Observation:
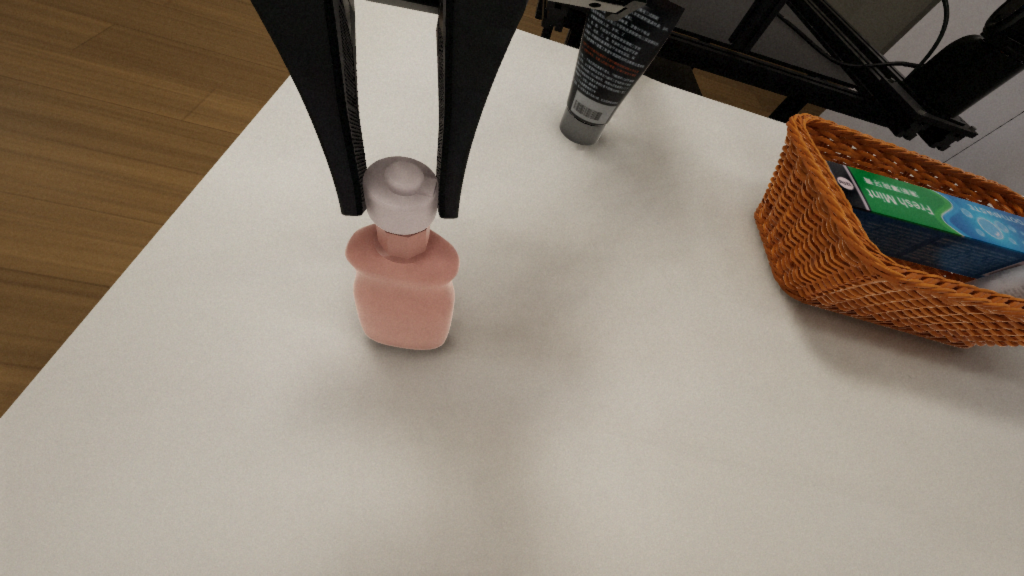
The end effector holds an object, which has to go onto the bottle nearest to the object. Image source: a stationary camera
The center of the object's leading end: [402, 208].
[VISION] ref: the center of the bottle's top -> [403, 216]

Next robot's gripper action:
Swing the object's top 3° away from the viewer, pivoting on its lower end. Shift the object 3.1 mm toward the viewer. Then push it straight on.

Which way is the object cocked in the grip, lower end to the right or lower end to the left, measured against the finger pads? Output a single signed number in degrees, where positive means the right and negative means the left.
-2
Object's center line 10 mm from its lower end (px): [402, 190]
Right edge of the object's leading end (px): [436, 209]
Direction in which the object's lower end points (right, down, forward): [-0.25, 0.46, 0.86]
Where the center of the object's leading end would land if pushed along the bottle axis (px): [402, 210]
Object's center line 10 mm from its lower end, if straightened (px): [402, 189]
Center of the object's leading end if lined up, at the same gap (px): [403, 214]
